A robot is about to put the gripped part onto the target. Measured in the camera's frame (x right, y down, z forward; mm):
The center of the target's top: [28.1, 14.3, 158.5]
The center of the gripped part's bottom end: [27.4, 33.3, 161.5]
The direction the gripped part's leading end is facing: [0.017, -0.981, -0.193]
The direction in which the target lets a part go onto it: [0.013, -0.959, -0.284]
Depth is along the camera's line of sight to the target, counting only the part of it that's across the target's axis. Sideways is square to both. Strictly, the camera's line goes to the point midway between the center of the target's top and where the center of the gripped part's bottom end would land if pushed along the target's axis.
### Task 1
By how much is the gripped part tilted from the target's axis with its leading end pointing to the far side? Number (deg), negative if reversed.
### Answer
5
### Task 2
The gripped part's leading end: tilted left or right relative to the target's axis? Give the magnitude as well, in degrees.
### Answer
Left, 1°
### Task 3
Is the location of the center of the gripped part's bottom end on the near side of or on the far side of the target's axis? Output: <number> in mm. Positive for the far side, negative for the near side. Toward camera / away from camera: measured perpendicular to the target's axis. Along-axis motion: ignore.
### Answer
-3
